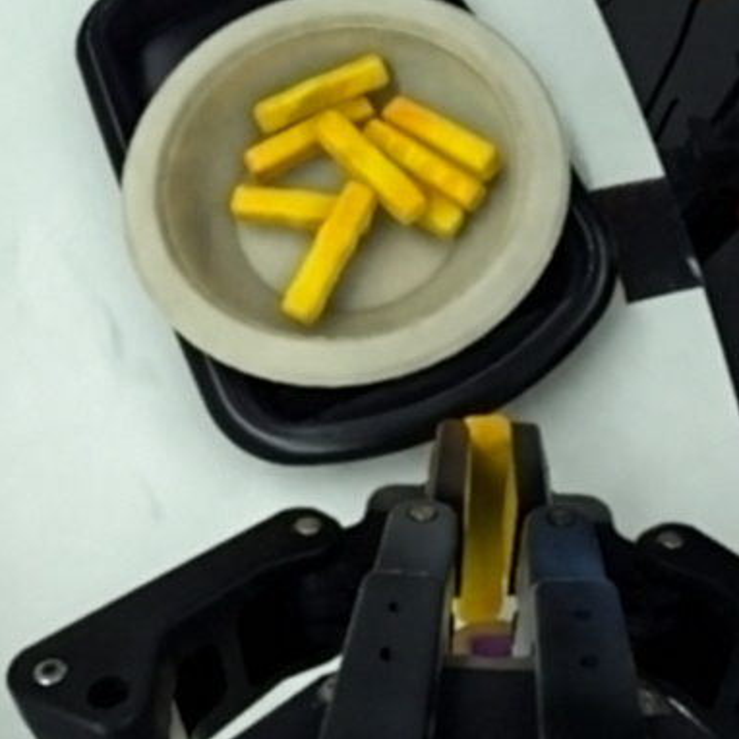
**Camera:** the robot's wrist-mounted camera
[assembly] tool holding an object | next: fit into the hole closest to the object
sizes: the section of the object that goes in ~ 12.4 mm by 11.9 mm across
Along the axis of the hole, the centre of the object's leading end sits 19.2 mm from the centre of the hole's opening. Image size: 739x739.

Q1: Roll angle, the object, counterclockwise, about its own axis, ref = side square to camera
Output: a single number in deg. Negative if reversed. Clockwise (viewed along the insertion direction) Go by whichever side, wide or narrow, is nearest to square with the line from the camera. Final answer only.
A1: 15.6
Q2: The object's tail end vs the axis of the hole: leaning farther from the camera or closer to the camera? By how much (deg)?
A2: Farther, 0.3°
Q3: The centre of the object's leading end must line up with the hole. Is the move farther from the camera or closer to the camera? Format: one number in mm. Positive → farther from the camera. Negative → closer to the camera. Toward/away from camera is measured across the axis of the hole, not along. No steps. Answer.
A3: 5
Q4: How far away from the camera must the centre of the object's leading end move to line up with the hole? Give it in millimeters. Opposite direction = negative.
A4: 5
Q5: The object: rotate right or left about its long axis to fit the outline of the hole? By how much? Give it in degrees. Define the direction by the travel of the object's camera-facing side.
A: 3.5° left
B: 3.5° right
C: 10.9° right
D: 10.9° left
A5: D
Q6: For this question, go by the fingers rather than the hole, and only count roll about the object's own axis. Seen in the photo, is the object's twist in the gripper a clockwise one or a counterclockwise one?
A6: It's a counterclockwise twist.
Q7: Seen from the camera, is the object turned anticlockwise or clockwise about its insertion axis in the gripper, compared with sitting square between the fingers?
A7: Anticlockwise
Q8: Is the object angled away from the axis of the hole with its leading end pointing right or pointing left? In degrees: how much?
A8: Right, 0.8°
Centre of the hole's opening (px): [497, 654]
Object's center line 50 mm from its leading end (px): [488, 437]
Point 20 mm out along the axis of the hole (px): [504, 600]
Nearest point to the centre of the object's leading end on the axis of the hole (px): [504, 602]
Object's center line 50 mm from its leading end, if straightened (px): [491, 438]
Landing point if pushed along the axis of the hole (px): [469, 663]
